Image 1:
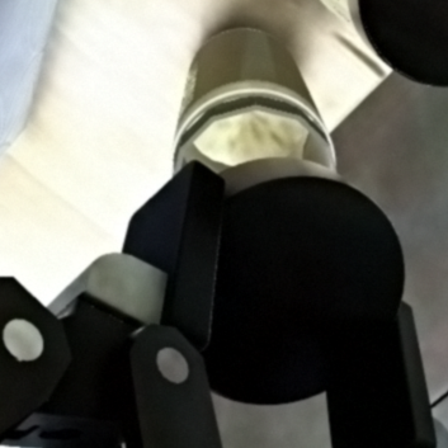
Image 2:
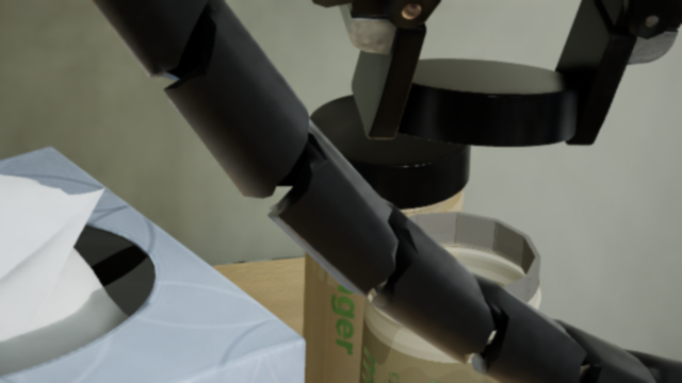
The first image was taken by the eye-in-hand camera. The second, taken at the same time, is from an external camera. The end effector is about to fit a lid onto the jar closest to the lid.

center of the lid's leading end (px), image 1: (271, 273)
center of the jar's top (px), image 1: (255, 186)
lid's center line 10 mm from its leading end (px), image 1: (287, 294)
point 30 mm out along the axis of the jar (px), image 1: (264, 243)
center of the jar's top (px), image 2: (456, 251)
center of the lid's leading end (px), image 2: (476, 125)
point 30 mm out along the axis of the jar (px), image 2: (463, 151)
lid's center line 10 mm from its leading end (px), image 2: (479, 87)
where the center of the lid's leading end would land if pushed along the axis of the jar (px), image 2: (467, 253)
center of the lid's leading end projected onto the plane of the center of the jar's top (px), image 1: (259, 195)
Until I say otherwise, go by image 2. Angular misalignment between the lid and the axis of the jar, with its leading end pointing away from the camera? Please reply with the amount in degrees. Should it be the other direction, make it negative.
-15
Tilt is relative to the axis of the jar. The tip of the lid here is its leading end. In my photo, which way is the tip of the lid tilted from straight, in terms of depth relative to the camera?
Toward the camera
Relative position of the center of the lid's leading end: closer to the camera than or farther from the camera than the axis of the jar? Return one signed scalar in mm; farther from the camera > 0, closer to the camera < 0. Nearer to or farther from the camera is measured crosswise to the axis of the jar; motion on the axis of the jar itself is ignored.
-0.5
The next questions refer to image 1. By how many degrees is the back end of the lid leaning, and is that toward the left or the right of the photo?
14°, toward the right.
